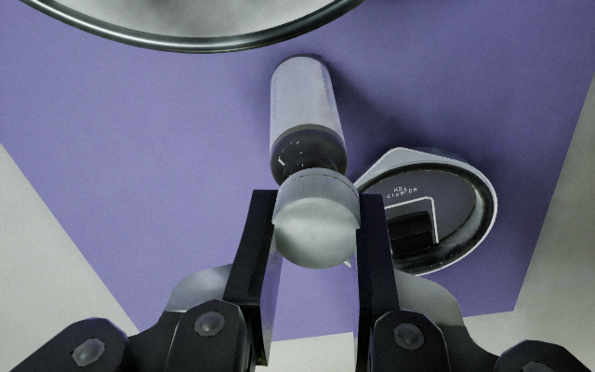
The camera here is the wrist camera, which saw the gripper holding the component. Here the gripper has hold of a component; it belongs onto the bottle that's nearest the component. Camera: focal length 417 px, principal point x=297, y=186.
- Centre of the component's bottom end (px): x=317, y=203
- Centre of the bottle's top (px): x=311, y=185
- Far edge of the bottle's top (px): x=313, y=206
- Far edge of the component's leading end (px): x=320, y=237
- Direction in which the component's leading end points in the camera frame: [0.08, -0.51, 0.86]
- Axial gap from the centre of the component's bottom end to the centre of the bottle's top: 12.7 mm
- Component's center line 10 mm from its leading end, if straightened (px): x=321, y=232
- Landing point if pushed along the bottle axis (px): x=314, y=173
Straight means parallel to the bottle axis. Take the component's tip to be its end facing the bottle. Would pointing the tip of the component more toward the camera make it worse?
No
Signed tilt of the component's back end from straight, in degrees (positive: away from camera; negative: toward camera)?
-10°
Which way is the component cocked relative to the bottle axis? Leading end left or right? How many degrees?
Right, 6°
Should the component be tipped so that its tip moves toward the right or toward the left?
Its tip should move toward the left.
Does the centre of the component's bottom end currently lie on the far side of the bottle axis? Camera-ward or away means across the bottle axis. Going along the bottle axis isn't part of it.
No
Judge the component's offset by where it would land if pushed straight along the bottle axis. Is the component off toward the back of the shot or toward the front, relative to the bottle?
Toward the front
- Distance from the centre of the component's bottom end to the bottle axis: 4.5 mm
